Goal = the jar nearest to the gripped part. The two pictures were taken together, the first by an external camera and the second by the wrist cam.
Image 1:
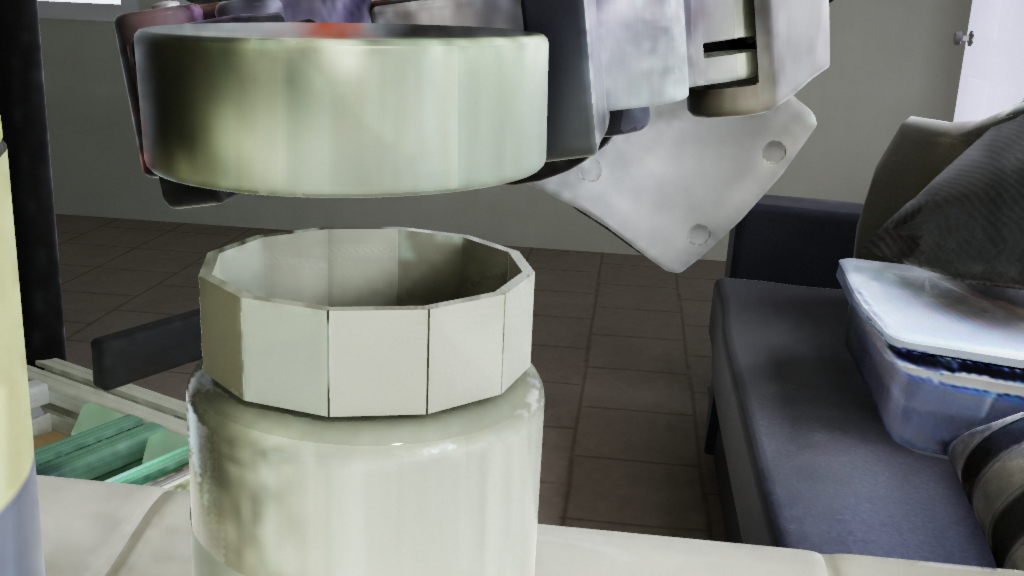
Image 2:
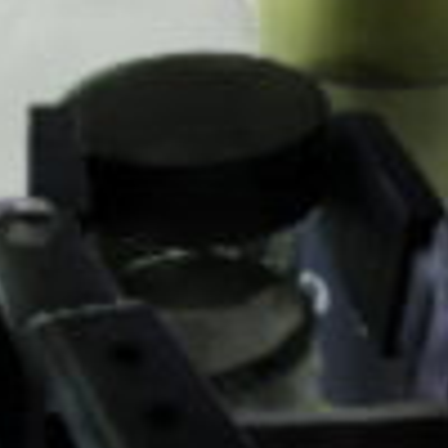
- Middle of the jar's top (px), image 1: [368, 262]
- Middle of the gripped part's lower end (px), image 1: [350, 161]
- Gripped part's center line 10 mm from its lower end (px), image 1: [347, 70]
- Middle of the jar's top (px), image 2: [189, 250]
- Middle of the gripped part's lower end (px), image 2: [194, 182]
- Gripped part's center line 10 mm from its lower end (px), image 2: [191, 126]
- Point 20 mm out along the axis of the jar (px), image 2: [181, 144]
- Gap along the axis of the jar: 0.0120 m
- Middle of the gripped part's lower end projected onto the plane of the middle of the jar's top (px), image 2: [198, 244]
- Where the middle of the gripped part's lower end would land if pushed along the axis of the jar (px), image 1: [350, 264]
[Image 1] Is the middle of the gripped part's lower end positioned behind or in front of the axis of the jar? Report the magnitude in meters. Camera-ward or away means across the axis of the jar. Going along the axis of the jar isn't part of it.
0.0010 m in front
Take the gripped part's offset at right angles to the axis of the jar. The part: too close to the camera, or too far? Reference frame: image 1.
Too close
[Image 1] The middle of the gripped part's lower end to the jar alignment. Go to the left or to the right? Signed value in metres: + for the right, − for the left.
0.0021
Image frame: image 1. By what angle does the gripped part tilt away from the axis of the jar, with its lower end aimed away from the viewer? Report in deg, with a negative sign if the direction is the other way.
0
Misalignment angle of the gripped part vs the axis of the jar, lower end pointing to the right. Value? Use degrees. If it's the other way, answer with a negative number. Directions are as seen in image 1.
1
